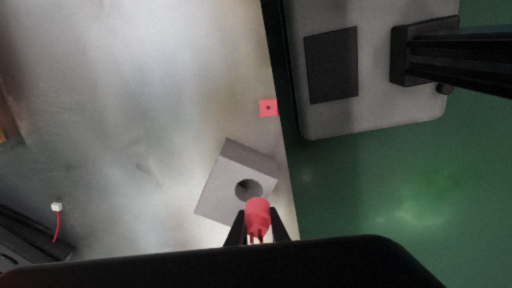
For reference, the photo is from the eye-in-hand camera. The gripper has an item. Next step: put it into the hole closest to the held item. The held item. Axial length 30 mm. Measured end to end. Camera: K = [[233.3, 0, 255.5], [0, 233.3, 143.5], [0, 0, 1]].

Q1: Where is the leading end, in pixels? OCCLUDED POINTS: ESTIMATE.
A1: (257, 206)
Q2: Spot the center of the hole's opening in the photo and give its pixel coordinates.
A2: (248, 191)
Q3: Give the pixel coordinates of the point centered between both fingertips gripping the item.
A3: (257, 214)
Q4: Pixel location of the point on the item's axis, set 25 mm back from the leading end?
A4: (258, 236)
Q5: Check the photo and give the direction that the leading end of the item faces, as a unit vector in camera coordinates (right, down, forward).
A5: [-0.01, -0.46, 0.89]
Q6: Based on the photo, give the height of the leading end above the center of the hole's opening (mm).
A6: 22 mm
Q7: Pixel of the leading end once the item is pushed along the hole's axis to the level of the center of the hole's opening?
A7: (258, 187)
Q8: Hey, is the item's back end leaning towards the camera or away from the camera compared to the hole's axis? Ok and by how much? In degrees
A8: Away, 4°
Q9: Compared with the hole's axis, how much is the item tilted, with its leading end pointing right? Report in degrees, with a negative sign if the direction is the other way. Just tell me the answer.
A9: -2
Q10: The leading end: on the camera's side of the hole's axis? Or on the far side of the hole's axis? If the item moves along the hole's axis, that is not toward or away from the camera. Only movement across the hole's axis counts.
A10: Camera's side
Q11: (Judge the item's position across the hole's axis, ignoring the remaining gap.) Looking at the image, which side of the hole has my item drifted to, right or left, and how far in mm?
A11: Right, 7 mm
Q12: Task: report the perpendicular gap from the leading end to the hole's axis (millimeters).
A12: 8 mm
